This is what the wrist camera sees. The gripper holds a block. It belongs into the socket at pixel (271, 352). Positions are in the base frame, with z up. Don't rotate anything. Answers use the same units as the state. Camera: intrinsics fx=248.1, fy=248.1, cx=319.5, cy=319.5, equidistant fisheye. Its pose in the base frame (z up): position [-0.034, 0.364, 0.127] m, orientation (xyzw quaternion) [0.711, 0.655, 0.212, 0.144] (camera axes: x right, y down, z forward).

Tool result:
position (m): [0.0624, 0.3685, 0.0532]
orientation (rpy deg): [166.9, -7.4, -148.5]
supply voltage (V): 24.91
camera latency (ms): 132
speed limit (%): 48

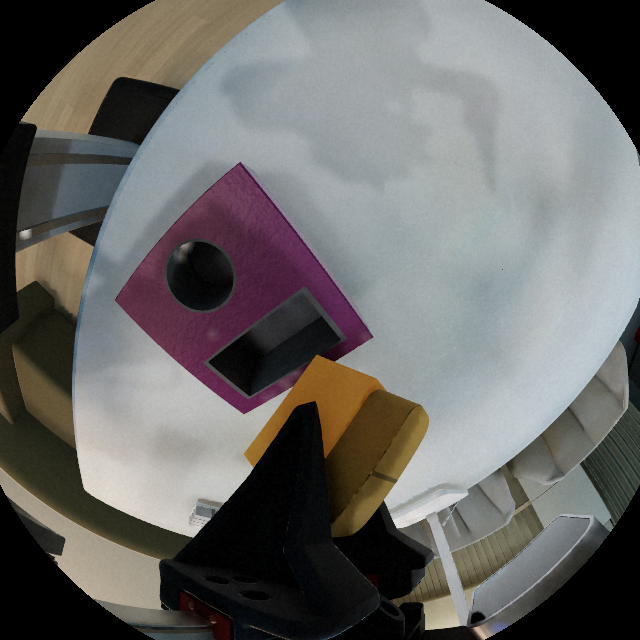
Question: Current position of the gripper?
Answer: [0.0624, 0.3685, 0.0532]
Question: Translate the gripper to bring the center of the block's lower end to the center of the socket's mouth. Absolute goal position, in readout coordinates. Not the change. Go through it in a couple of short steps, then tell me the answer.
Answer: Now at [0.0624, 0.3685, 0.0532]
Move by [-0.0286, -0.0101, -0.0206]
x: 0.0624 - 0.0286 = 0.0338
y: 0.3685 - 0.0101 = 0.3584
z: 0.0532 - 0.0206 = 0.0326
Final answer: [0.0338, 0.3584, 0.0326]
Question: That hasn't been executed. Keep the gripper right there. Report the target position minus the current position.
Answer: [0.0000, 0.0000, 0.0000]
